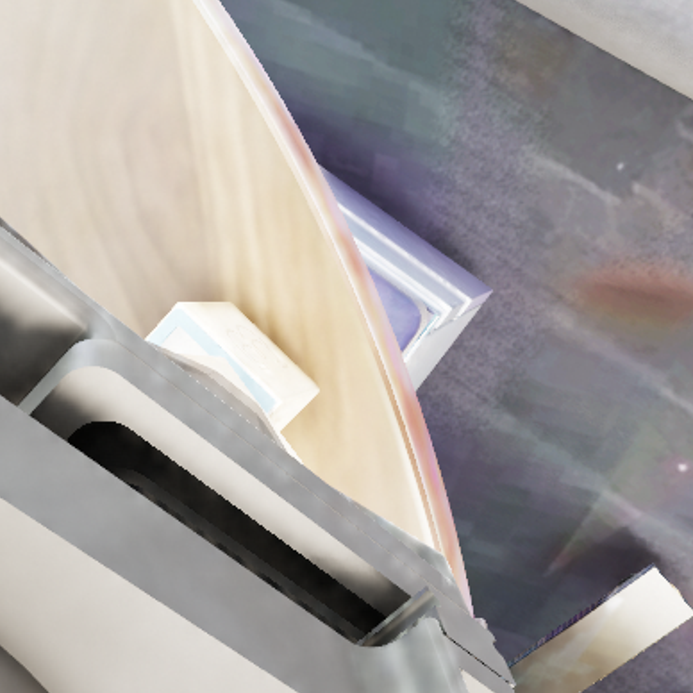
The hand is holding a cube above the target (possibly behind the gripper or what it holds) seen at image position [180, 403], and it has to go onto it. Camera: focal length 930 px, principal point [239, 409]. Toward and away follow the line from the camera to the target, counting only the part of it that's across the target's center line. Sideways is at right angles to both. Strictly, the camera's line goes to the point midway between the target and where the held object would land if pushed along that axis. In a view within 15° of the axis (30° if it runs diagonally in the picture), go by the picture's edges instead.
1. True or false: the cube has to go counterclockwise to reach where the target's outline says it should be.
True.
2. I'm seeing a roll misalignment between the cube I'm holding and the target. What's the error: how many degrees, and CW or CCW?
6° CW
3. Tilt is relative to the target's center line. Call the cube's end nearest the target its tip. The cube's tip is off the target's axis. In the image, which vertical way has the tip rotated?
Down
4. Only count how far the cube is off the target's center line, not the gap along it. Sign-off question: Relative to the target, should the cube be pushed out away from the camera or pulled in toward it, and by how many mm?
Out away from the camera, 2.6 mm
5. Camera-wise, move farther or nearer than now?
Farther
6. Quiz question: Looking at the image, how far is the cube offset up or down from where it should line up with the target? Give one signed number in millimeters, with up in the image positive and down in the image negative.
-13.3 mm
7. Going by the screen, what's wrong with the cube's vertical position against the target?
It's low
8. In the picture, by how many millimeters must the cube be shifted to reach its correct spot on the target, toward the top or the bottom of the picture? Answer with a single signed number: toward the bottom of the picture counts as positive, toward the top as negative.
-13.3 mm
